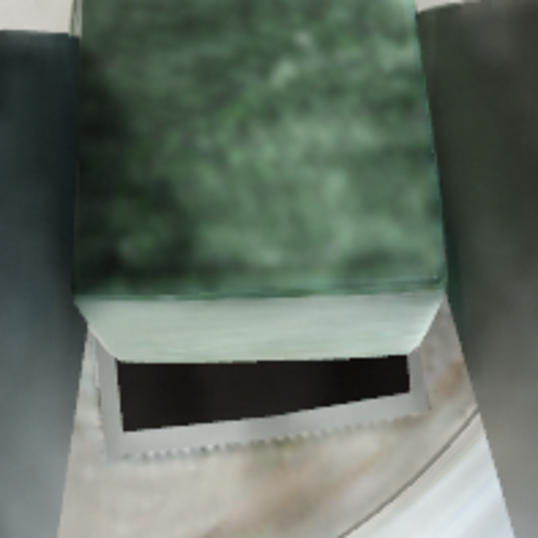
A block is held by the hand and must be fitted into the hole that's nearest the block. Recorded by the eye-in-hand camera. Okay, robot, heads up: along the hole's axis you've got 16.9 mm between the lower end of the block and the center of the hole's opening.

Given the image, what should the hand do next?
Twist the block 8° anticlockwise, as seen from its tail end. Move the block 1.8 mm to the left and 3.1 mm toward the bottom of the picture. Then slide it straight in.

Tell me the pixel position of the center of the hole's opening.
(243,281)

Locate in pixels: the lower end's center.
(255,216)

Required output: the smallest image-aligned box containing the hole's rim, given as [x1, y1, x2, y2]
[70, 115, 439, 465]

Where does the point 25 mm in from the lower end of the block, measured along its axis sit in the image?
(246,132)

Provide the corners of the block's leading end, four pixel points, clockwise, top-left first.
(113,91), (387,77), (418,358), (112,366)

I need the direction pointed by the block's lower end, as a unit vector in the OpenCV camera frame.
[0.12, 0.45, 0.88]

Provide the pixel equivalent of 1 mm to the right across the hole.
8.7

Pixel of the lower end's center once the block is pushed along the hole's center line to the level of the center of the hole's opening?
(257,253)
